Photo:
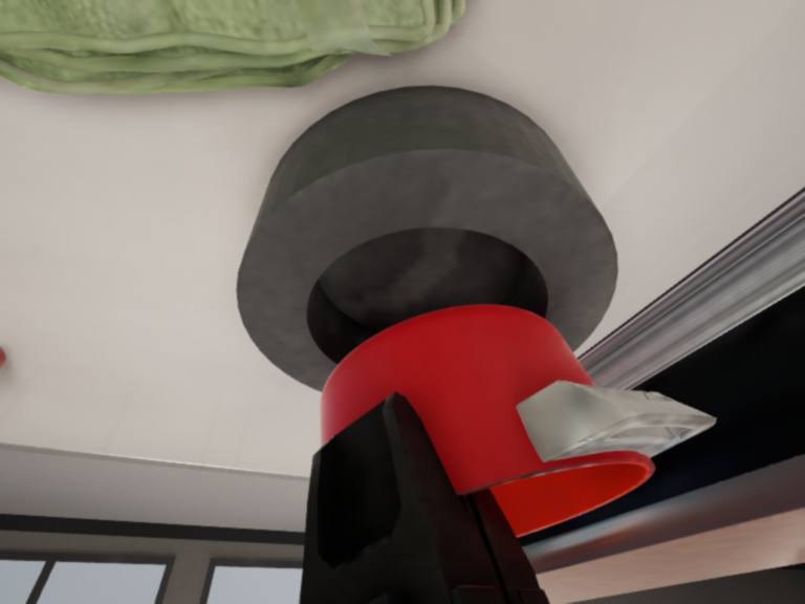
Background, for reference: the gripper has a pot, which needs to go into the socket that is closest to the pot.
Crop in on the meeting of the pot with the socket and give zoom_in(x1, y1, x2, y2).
zoom_in(250, 60, 740, 550)
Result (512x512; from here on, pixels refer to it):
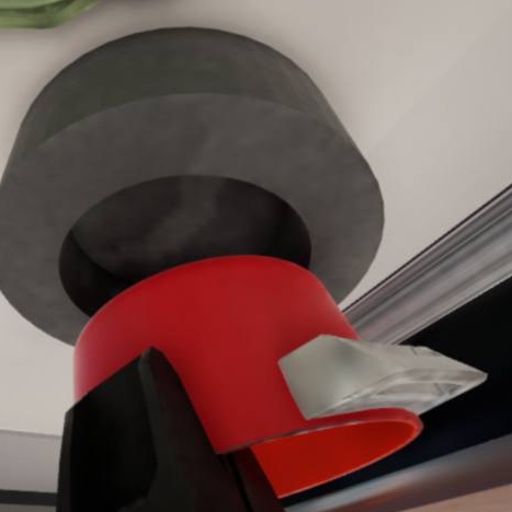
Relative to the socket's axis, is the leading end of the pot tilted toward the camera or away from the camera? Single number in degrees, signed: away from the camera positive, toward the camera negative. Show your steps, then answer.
If it were straight, the pot would be seen about 58° from end-on
It's seen about 63° from end-on
Its tail end leans 63 - 58 = 5° away from the camera, so its leading end points toward the camera
=> -5
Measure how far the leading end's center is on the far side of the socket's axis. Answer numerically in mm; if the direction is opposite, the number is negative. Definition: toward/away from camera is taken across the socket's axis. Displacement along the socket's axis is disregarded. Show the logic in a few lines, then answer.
Leading end at (197, 327), socket at (184, 275)
Gap along the axis ≈ 17.5 mm
Pushed straight in, it lands at (192, 284)
Its miss has a component of 10.4 px away from the camera
Scale that way ≈ 1.78 px/mm
Offset = 10.4 / 1.78 = 5.8 mm
=> 5.8
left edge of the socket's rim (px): (63, 288)
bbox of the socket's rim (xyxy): [58, 175, 311, 338]
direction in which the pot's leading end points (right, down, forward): [-0.21, -0.75, 0.62]
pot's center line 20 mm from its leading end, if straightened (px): (204, 386)
